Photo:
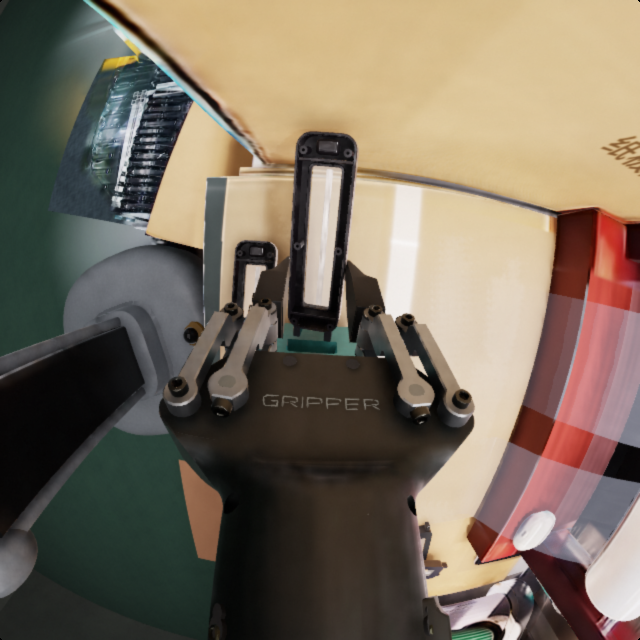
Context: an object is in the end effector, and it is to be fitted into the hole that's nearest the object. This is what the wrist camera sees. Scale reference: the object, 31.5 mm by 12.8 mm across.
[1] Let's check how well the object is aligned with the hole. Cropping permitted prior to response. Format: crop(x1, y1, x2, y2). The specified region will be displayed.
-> crop(160, 90, 450, 380)
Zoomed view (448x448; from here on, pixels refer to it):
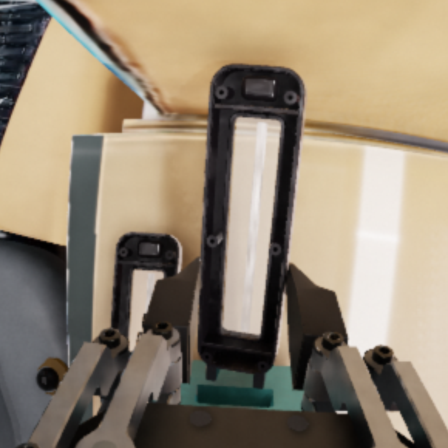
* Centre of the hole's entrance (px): (234, 396)
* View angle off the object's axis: 57°
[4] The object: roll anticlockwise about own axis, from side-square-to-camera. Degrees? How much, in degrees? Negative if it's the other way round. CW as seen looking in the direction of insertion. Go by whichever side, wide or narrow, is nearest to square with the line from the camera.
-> -9
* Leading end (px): (235, 380)
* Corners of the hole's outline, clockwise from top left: (197, 384), (272, 389), (274, 408), (194, 403)
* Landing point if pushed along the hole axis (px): (235, 388)
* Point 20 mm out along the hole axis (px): (237, 354)
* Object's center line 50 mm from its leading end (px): (244, 266)
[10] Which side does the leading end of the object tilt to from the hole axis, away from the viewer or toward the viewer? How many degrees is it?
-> 0°
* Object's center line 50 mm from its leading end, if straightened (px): (244, 266)
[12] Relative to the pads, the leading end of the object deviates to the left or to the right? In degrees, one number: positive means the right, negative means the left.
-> 0
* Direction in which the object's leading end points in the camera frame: [-0.08, 0.86, 0.50]
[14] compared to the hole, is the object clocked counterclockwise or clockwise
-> clockwise
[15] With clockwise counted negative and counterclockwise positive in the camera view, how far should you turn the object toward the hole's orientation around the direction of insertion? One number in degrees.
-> +11°
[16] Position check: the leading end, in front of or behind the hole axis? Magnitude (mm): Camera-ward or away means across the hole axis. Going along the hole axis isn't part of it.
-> Behind, 5.2 mm
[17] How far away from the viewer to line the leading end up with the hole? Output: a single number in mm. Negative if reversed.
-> -5.2
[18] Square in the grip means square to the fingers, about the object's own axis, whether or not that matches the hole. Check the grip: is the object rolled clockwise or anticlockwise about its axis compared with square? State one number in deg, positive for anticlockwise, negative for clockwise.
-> -12
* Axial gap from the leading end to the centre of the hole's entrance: 4.5 mm
